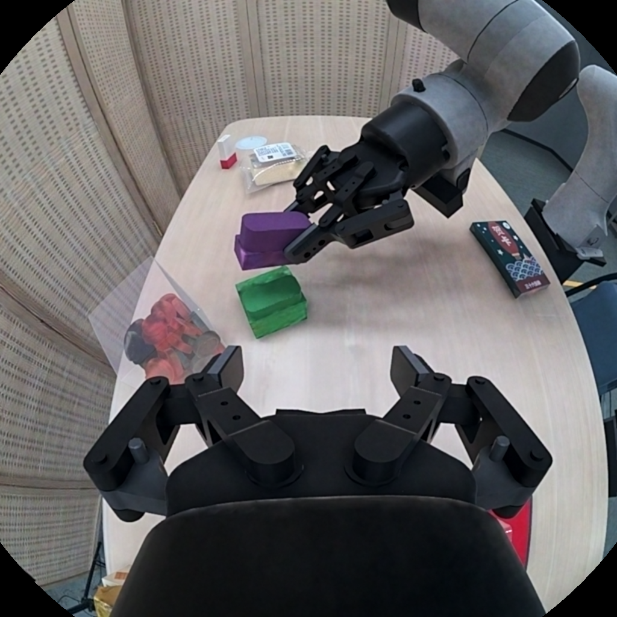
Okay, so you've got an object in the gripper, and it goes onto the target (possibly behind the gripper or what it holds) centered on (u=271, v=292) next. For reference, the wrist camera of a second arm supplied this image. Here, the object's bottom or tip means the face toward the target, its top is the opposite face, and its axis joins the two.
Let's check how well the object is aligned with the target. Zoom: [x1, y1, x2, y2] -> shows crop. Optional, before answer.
[180, 200, 320, 340]
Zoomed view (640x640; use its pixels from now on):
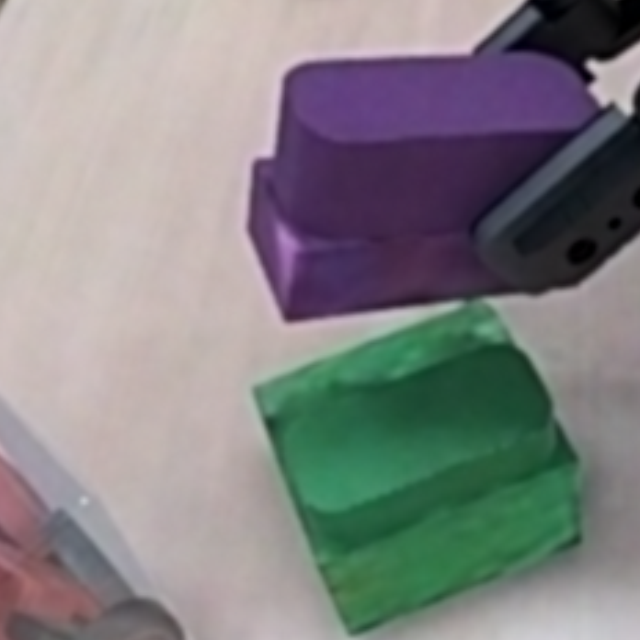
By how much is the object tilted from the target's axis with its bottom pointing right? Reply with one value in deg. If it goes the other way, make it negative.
-17
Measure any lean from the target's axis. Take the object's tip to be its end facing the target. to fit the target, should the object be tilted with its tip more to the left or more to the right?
right
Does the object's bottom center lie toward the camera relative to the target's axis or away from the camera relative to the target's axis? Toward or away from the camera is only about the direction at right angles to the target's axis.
Away
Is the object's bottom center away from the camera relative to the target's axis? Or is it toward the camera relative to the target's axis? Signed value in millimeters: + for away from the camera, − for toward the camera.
18.2
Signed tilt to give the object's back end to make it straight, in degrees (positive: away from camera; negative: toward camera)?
-8°
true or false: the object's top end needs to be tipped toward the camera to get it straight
true
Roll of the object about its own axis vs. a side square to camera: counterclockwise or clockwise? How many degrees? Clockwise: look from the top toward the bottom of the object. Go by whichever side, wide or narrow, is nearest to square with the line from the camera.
Counterclockwise, 27 degrees
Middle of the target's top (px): (416, 423)
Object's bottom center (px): (413, 257)
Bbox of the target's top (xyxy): [281, 343, 551, 511]
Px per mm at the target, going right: 4.7
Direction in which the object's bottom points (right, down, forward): [-0.25, 0.65, 0.72]
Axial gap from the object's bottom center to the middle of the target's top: 31.9 mm
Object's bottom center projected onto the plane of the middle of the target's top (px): (431, 351)
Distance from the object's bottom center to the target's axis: 19.2 mm
